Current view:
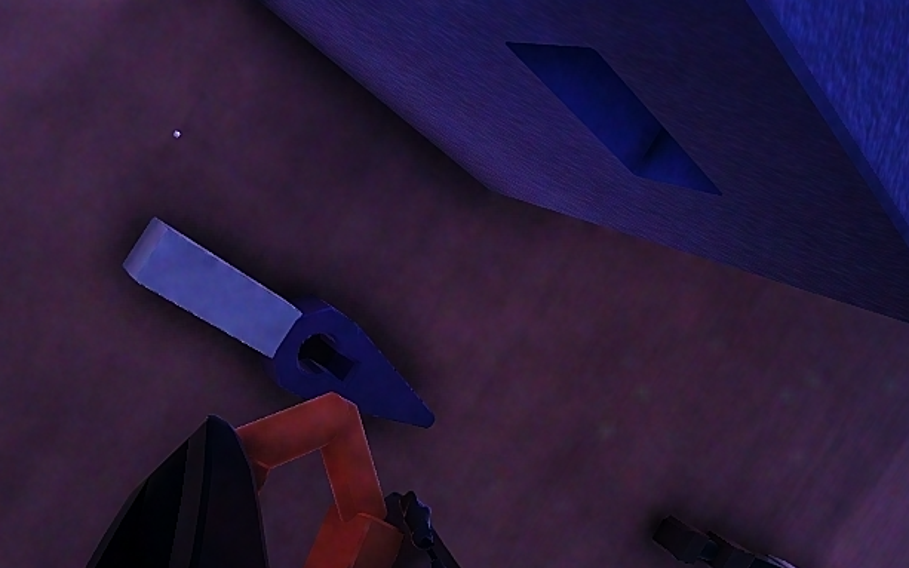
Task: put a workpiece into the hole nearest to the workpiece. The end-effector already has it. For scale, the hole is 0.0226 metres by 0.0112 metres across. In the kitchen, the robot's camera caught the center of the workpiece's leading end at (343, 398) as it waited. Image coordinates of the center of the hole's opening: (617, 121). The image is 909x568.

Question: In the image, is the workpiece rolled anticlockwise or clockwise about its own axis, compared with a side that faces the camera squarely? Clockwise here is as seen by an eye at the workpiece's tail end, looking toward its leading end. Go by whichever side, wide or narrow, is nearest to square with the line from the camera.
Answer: Clockwise
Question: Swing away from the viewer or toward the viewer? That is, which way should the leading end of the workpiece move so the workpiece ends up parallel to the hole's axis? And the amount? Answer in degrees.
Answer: 18° toward
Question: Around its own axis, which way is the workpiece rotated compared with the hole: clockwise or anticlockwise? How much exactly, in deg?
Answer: 10° anticlockwise
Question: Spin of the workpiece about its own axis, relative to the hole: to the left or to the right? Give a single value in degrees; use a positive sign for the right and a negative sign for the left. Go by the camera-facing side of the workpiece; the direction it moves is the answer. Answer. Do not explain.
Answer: -10
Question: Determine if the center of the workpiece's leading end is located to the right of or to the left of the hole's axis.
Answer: Left
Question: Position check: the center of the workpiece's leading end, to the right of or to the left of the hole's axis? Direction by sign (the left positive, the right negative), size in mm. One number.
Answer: 8.1
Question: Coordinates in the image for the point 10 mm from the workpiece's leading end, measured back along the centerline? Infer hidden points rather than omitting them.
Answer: (298, 498)
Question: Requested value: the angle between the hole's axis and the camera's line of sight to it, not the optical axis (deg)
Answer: 72
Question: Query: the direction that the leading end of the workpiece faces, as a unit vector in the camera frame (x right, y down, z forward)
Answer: [0.39, -0.89, 0.24]
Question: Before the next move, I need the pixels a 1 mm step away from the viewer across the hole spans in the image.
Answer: 3.9
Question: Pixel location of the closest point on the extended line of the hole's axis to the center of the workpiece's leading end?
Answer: (417, 443)
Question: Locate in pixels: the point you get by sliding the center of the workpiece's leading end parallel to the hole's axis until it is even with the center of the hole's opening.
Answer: (540, 74)
